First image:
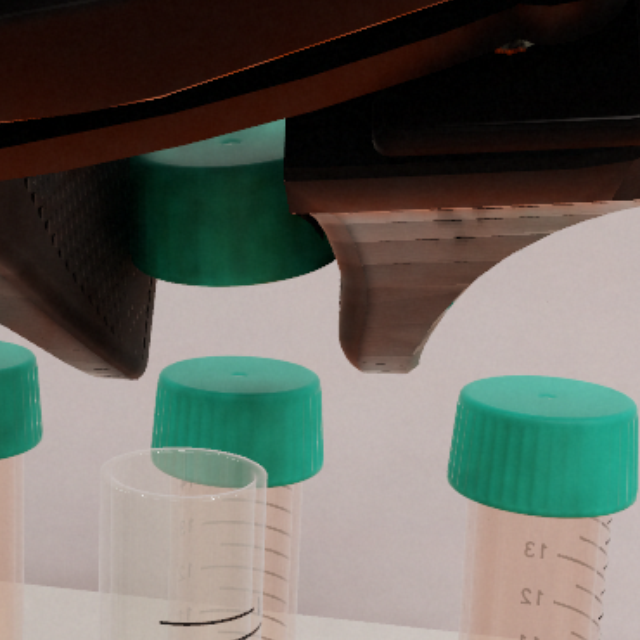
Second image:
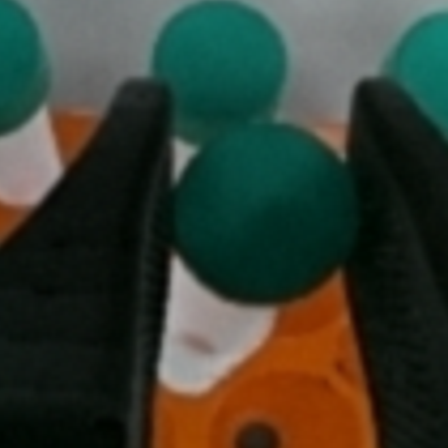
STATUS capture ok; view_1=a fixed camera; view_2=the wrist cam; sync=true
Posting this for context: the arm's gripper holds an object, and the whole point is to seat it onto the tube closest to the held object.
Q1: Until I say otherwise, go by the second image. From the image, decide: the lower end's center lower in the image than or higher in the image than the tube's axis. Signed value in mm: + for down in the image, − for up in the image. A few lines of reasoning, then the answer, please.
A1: Lower end at (261, 217), tube at (215, 302)
Gap along the axis ≈ 21.2 mm
Pushed straight on, it lands at (243, 252)
Its miss has a component of 50.6 px up in the image
Scale that way ≈ 7.17 px/mm
Offset = 50.6 / 7.17 = 7.1 mm
So: -7.1
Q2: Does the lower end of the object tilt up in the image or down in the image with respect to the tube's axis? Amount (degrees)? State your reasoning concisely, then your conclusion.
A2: Lower end at (261, 217)
10 mm back along its center line: (266, 212)
If it were straight, that would be at (272, 196)
The difference has a component of 15.6 px down in the image
At about 9.05 px/mm, that's 15.6 / 9.05 = 1.7 mm
Its back end leans asin(1.7 / 10) = 10° that way, so its lower end points up in the image
So: 10° up
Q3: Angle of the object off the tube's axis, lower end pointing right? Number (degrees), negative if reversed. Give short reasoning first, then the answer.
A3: Lower end at (261, 217)
10 mm back along its center line: (266, 212)
If it were straight, that would be at (272, 196)
The difference has a component of 5.9 px left
At about 9.34 px/mm, that's 5.9 / 9.34 = 0.6 mm
Its back end leans asin(0.6 / 10) = 3° that way, so its lower end points right
So: 3
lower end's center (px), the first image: (237, 250)
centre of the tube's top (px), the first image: (183, 471)
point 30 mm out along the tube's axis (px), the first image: (189, 167)
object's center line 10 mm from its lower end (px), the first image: (231, 152)
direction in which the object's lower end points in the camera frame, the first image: [0.10, 0.93, 0.36]
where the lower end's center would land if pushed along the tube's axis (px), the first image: (231, 453)
